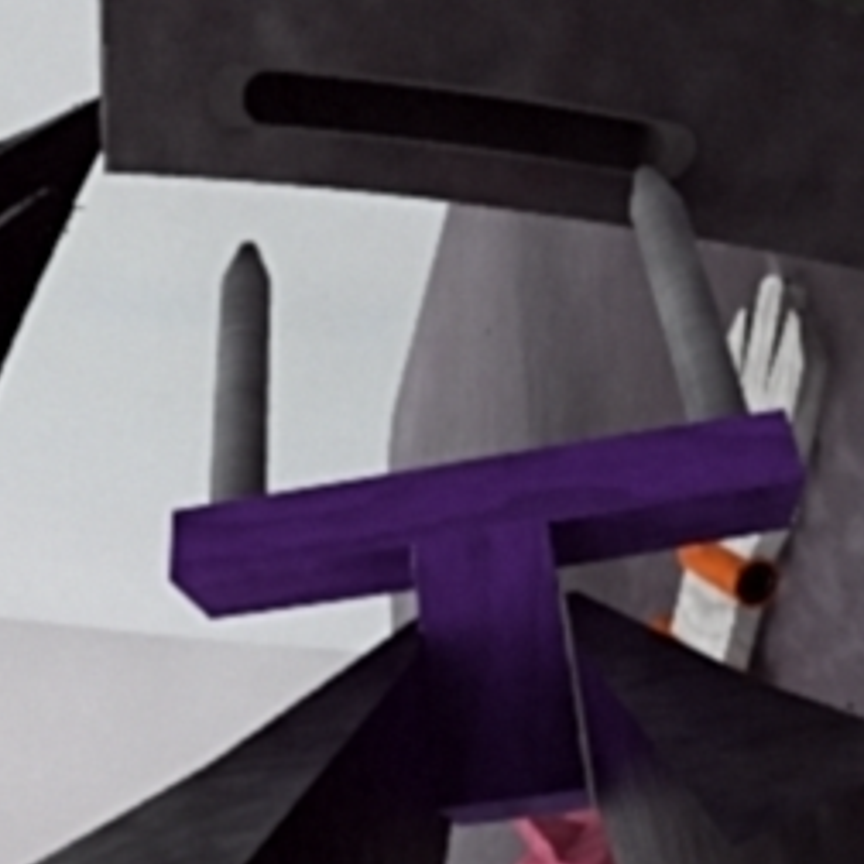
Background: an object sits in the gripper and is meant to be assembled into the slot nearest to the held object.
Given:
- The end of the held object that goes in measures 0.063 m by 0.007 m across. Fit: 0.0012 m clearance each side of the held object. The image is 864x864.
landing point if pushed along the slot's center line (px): (437, 134)
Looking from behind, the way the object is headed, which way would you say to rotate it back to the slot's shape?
Clockwise.
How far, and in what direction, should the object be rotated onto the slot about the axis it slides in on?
21 degrees clockwise
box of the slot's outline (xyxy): [240, 68, 672, 175]
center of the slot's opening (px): (459, 119)
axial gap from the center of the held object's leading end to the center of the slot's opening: 1.92 cm
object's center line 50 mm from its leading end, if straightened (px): (466, 494)
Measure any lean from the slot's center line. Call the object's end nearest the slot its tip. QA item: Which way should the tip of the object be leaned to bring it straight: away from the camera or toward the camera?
The tip should be leaned 9° away from the camera.
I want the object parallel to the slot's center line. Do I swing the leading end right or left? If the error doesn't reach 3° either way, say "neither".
neither
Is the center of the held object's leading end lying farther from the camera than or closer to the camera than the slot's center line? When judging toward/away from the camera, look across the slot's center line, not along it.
farther
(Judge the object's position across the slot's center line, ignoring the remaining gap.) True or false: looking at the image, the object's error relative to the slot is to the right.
False
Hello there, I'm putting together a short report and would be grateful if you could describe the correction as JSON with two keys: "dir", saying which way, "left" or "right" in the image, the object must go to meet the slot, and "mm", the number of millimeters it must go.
{"dir": "right", "mm": 3.5}
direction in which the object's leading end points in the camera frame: [-0.10, -0.87, 0.48]
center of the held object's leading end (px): (443, 205)
